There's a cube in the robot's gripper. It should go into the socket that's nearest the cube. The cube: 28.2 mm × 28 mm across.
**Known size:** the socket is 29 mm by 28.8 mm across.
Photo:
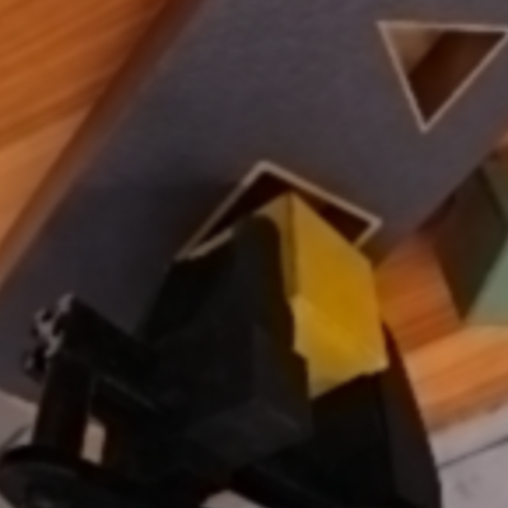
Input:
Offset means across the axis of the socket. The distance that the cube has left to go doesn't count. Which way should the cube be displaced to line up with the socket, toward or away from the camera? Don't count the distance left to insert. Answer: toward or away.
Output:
toward

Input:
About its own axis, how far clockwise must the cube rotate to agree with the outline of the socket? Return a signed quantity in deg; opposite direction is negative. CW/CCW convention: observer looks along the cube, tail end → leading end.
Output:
-13.6

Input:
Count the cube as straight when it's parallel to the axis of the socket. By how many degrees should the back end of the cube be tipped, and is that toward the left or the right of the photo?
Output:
4.6°, toward the right.

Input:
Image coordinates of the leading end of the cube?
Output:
(279, 257)

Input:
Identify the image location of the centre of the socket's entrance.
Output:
(278, 242)

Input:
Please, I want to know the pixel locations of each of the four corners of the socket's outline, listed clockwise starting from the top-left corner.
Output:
(262, 168), (373, 223), (291, 305), (183, 259)

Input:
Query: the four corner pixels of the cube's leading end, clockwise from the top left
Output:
(186, 253), (288, 186), (371, 260), (272, 318)

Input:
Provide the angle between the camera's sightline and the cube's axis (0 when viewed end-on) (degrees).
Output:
44.3

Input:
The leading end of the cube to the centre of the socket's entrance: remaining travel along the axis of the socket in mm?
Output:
1.5 mm

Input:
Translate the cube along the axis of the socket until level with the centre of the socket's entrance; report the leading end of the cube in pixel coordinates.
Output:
(278, 252)

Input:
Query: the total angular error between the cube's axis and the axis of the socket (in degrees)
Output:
4.6

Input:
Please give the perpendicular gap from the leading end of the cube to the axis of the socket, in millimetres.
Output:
3.1
